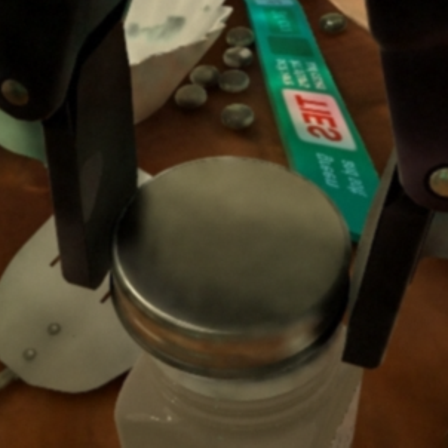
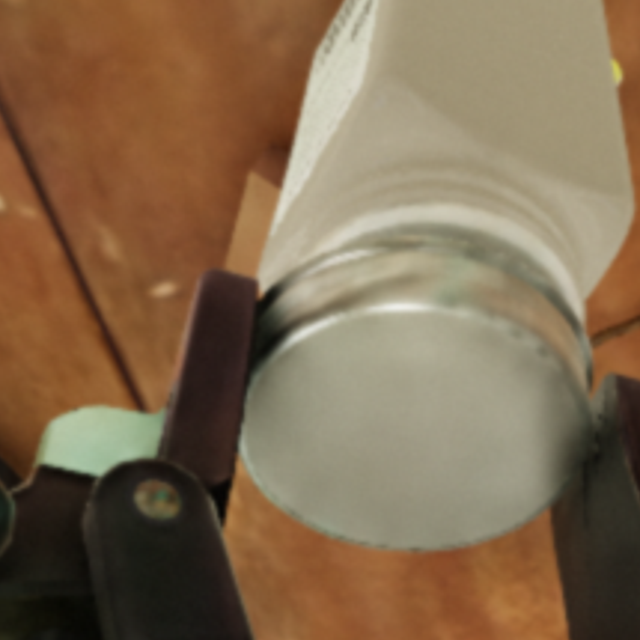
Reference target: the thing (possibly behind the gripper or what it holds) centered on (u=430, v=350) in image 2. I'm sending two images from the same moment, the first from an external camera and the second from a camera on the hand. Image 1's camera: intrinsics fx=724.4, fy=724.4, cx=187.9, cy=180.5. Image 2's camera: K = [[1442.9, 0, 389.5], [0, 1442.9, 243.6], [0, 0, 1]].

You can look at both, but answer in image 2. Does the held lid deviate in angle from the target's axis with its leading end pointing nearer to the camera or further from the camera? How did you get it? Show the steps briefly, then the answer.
Leading end at [413, 373]
10 mm back along its center line: [411, 431]
If it were straight, that would be at [407, 424]
The difference has a component of 7.0 px further from the camera
At about 6.54 px/mm, that's 7.0 / 6.54 = 1.1 mm
Its back end leans asin(1.1 / 10) = 6° that way, so its leading end points nearer to the camera
So: nearer

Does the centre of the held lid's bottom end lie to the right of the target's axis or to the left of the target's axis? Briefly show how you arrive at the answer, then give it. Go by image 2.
Leading end at [413, 373], target at [430, 350]
Gap along the axis ≈ 5.9 mm
Pushed straight on, it lands at [416, 346]
Its miss has a component of 15.1 px to the left
Scale that way ≈ 7.78 px/mm
Offset = 15.1 / 7.78 = 1.9 mm
So: left

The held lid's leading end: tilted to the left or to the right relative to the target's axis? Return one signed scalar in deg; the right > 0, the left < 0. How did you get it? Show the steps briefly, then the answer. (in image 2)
Leading end at [413, 373]
10 mm back along its center line: [411, 431]
If it were straight, that would be at [407, 424]
The difference has a component of 4.5 px to the right
At about 8.38 px/mm, that's 4.5 / 8.38 = 0.5 mm
Its back end leans asin(0.5 / 10) = 3° that way, so its leading end points to the left
So: -3

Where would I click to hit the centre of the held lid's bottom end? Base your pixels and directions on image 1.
[228, 274]

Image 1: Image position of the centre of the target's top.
[239, 298]

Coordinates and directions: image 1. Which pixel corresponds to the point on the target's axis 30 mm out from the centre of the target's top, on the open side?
[235, 173]

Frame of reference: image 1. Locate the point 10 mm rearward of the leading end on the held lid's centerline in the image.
[229, 239]

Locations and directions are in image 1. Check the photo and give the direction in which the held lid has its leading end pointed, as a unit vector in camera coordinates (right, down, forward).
[0.02, 0.72, 0.70]

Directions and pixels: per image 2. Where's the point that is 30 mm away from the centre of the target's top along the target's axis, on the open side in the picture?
[416, 509]

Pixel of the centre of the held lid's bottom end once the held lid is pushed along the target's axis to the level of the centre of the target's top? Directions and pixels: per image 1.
[229, 296]
